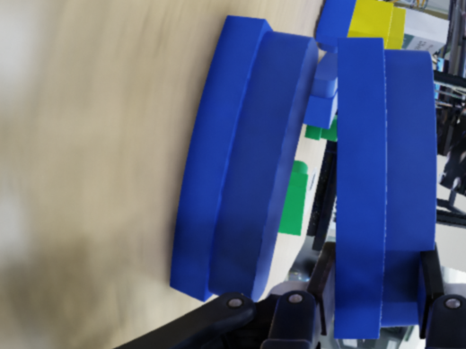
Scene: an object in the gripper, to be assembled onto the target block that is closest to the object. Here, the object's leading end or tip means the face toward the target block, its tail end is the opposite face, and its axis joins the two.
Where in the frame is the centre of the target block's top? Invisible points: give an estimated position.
x=283, y=178
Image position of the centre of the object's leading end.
x=337, y=191
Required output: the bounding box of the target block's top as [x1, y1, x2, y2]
[250, 37, 317, 305]
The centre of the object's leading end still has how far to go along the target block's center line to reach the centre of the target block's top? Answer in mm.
23.6 mm
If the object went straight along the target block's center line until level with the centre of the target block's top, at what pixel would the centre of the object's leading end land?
x=285, y=178
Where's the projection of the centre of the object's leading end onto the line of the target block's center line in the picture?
x=337, y=191
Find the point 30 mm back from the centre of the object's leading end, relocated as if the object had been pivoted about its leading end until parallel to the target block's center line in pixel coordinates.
x=405, y=206
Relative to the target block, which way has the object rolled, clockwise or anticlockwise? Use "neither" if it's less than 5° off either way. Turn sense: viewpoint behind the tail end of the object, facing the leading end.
neither
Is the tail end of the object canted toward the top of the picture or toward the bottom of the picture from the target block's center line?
Up
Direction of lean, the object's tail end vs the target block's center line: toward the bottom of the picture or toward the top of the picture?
Up
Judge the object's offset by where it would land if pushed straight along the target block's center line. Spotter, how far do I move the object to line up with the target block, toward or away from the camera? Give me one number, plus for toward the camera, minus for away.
+3.1 mm
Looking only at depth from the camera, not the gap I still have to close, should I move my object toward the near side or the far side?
Toward the near side.
